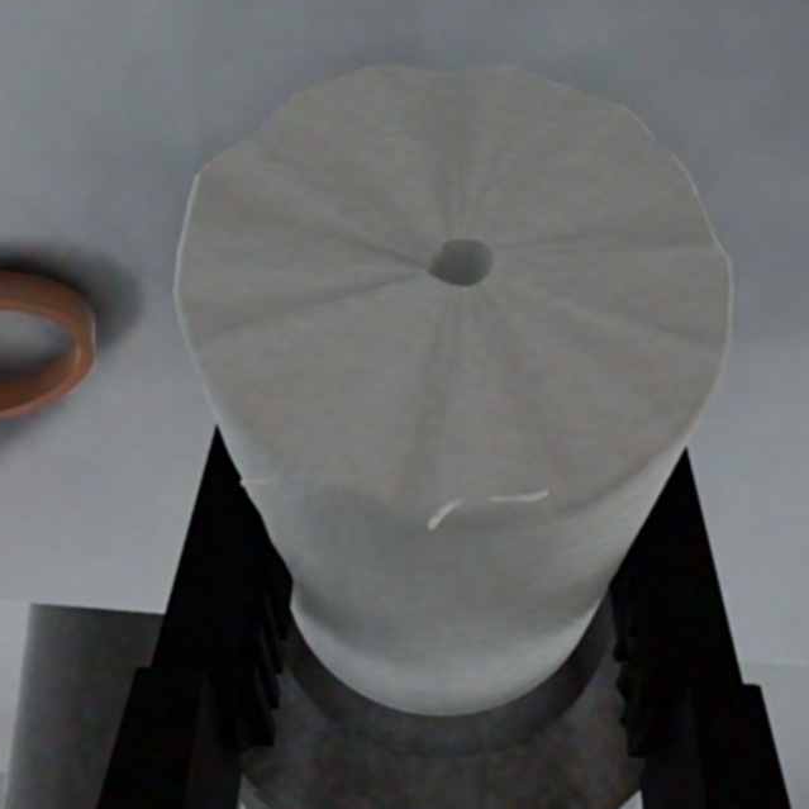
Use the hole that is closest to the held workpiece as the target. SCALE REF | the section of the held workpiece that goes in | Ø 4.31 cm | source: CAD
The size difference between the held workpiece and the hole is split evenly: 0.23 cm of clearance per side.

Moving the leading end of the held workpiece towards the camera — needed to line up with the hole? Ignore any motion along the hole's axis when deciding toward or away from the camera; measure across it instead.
Yes
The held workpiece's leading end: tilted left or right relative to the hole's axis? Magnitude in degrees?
Left, 1°
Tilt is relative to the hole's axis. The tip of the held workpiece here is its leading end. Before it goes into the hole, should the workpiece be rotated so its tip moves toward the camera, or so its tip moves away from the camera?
It should be rotated so its tip moves toward the camera.
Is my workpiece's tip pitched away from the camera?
Yes.
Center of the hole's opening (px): (442, 588)
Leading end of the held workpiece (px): (441, 559)
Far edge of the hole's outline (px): (447, 448)
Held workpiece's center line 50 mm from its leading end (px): (452, 373)
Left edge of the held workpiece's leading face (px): (285, 553)
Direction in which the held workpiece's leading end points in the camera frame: [-0.01, 0.42, 0.91]
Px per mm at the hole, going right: 7.1
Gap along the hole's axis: 4.0 mm
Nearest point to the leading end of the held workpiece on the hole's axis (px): (442, 574)
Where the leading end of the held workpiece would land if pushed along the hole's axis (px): (441, 573)
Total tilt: 9°
